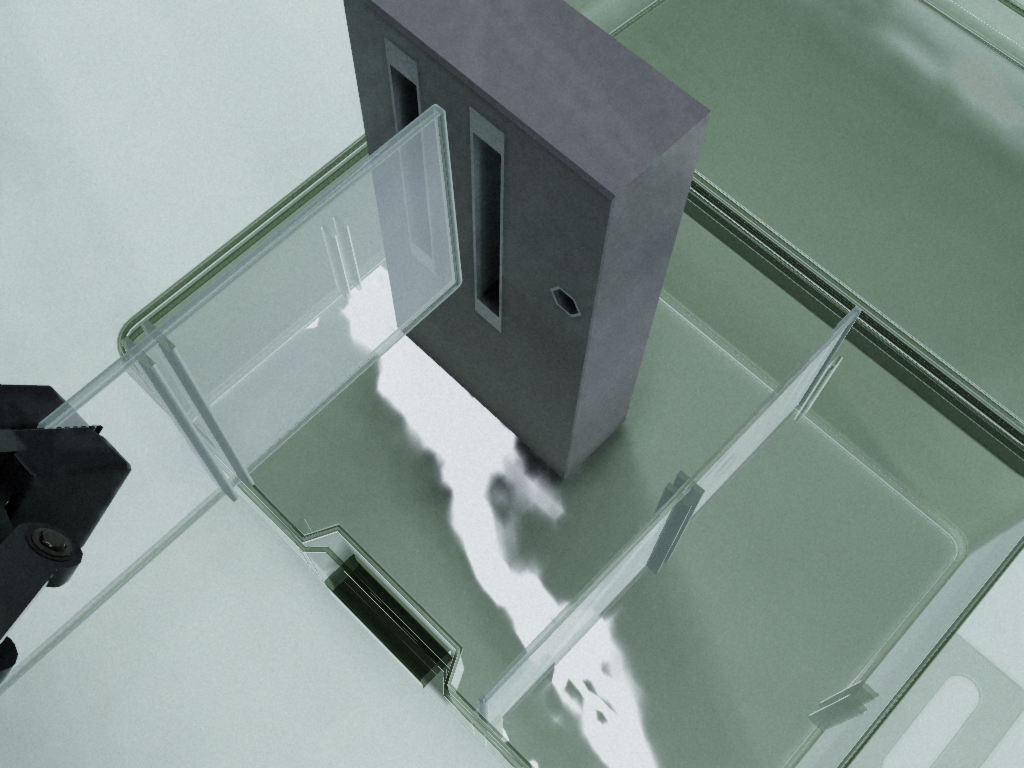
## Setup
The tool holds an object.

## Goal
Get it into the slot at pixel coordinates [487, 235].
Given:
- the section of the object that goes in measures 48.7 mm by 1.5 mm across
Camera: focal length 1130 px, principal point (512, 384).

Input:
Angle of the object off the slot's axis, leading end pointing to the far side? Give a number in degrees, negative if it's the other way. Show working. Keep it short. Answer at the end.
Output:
If it were straight, the object would be seen about 68° from end-on
It's seen about 67° from end-on
Its rear end leans 68 - 67 = 1° to the near side, so its leading end points to the far side
Final answer: 1
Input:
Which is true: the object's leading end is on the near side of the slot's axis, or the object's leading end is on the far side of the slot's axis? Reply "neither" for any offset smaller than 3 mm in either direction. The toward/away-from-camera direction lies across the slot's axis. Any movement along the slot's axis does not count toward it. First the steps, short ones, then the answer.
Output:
Leading end at (451, 202), slot at (487, 235)
Gap along the axis ≈ 5.3 mm
Pushed straight in, it lands at (474, 184)
Its miss has a component of 22.6 px to the near side
Scale that way ≈ 2.25 px/mm
Offset = 22.6 / 2.25 = 10.0 mm
Final answer: Near side
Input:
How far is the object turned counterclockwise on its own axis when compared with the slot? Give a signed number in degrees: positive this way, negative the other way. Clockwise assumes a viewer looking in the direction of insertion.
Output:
3
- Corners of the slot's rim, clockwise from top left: (473, 132), (500, 154), (498, 317), (477, 298)
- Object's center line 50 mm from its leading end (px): (218, 402)
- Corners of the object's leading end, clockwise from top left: (437, 100), (444, 106), (462, 284), (456, 279)
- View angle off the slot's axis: 68 deg
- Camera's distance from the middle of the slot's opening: 20.0 cm
